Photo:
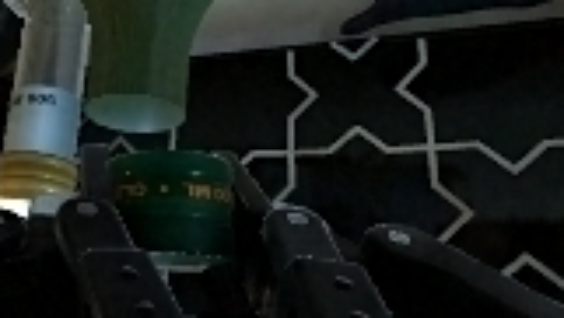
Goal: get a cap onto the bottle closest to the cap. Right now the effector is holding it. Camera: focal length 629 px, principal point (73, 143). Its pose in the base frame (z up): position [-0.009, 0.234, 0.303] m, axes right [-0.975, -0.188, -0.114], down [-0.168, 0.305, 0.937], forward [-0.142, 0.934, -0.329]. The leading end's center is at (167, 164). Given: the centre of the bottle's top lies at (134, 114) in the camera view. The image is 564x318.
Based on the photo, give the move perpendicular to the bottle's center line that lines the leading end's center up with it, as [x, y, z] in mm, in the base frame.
[9.1, 1.1, 0.0]

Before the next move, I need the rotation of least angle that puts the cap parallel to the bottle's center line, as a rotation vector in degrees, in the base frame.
[3, 5, 0]

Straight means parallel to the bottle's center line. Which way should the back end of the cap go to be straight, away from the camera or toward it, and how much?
Toward the camera, 4 degrees.

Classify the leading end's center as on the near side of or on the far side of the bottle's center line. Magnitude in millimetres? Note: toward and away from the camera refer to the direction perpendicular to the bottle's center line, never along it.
Can't tell exactly from this view: somewhere between 6.0 mm to the near side and 5.0 mm to the far side. I'd look again from closer, or from another side.

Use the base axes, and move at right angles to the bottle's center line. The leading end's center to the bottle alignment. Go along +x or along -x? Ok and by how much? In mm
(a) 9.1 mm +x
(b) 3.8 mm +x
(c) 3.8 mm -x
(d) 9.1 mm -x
a

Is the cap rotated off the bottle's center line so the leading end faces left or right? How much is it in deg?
Left, 4 degrees

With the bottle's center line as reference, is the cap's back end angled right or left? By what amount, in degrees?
Right, 4 degrees

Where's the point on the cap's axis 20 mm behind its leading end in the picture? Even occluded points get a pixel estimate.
(167, 246)

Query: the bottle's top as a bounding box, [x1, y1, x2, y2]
[84, 93, 185, 132]

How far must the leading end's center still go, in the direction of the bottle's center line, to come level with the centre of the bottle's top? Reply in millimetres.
12.0 mm

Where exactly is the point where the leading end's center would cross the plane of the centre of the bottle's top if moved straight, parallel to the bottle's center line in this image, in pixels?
(170, 119)

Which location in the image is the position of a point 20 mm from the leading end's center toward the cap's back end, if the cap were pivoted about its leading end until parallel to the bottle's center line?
(161, 244)
